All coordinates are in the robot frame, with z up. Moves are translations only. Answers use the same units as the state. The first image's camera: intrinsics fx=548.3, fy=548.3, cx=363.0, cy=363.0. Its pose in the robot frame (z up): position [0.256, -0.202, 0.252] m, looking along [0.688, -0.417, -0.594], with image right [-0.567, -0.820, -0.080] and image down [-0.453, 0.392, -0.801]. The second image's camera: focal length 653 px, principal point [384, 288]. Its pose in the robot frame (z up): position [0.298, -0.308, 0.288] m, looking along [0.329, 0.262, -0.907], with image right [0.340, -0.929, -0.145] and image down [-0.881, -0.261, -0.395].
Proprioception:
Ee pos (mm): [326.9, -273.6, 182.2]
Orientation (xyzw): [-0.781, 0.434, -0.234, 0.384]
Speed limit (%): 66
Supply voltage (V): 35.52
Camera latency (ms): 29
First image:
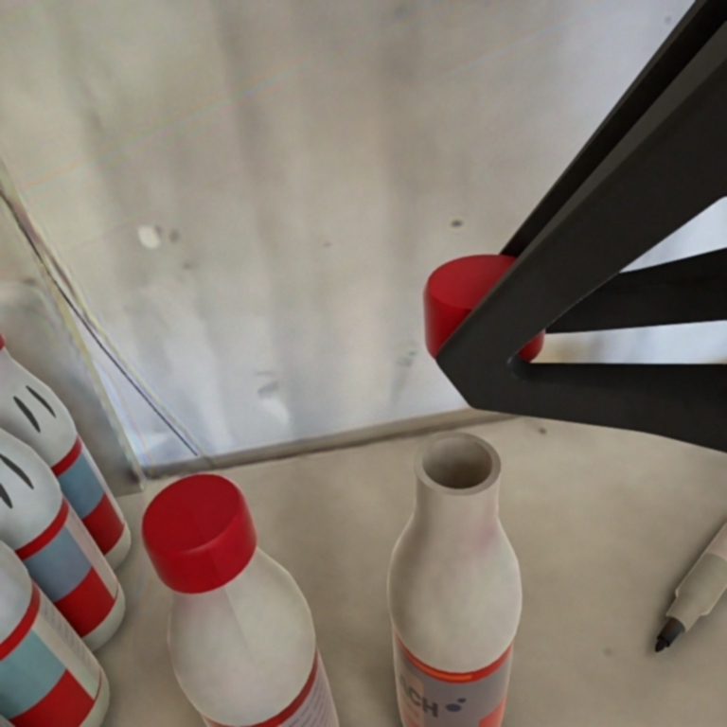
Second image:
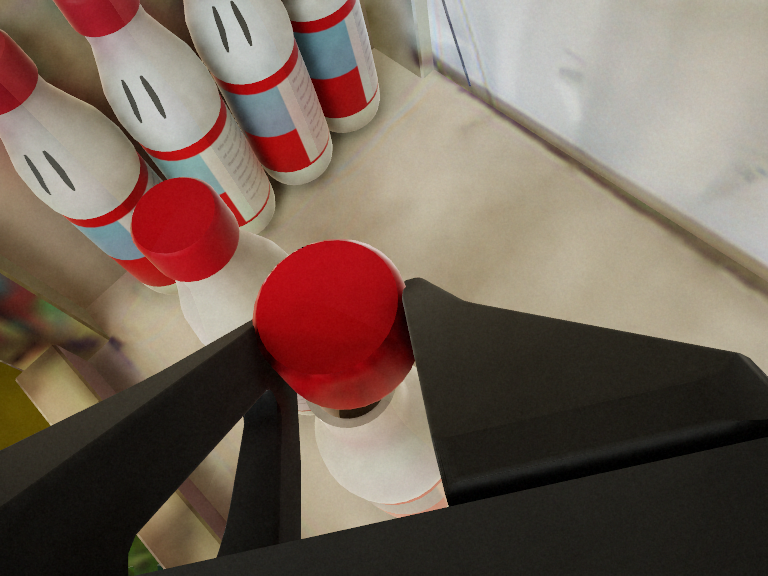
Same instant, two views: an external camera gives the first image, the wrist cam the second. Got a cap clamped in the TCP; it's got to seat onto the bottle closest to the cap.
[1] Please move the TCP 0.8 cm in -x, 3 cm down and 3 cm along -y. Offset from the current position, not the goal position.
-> [-8.0, -30.0, -30.0]
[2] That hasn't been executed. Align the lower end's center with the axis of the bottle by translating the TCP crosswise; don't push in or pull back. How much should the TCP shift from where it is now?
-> [-0.2, 6.8, 0.0]
